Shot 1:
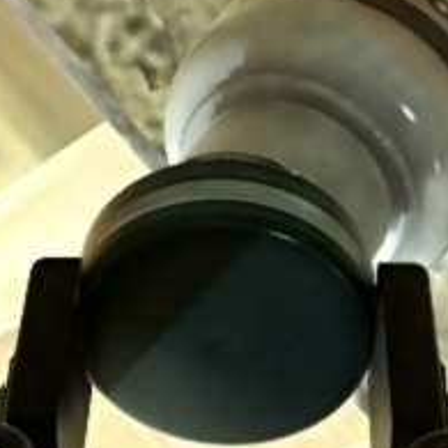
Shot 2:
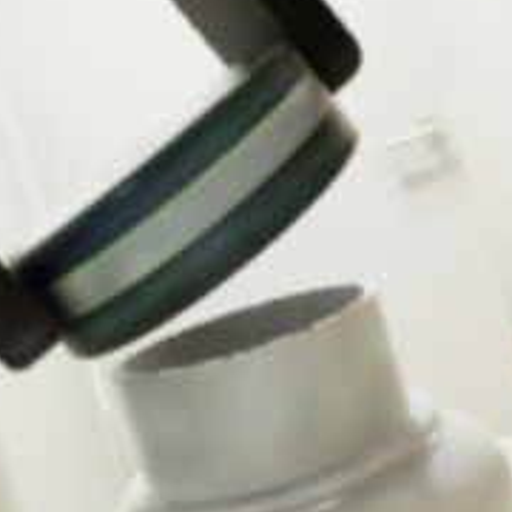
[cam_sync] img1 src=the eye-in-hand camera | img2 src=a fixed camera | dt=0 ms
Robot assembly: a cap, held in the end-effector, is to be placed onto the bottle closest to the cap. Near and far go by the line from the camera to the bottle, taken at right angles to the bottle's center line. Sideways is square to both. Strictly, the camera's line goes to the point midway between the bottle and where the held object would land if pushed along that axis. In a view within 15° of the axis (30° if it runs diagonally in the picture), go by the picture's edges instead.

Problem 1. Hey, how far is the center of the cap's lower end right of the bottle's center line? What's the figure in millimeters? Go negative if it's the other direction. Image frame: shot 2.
0

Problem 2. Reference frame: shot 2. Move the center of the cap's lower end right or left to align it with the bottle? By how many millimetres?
0 mm

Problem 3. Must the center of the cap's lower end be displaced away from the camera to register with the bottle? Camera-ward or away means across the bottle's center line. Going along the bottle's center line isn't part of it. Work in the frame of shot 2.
Yes

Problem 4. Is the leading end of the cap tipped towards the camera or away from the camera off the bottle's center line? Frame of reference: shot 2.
Away

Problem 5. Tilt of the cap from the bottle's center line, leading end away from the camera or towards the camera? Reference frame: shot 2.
Away

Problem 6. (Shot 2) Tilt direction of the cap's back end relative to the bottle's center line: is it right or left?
Left

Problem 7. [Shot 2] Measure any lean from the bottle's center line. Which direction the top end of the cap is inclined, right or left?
It is inclined to the left.
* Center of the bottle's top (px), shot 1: (252, 246)
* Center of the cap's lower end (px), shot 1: (226, 278)
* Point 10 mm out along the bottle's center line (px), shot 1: (224, 287)
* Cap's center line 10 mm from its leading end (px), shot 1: (222, 326)
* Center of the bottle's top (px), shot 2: (242, 327)
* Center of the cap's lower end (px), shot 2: (216, 244)
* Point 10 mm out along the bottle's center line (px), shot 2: (215, 243)
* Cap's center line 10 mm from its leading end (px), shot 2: (160, 173)
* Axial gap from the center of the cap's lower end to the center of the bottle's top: 10 mm
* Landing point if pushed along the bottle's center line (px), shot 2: (243, 329)
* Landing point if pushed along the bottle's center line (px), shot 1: (255, 237)
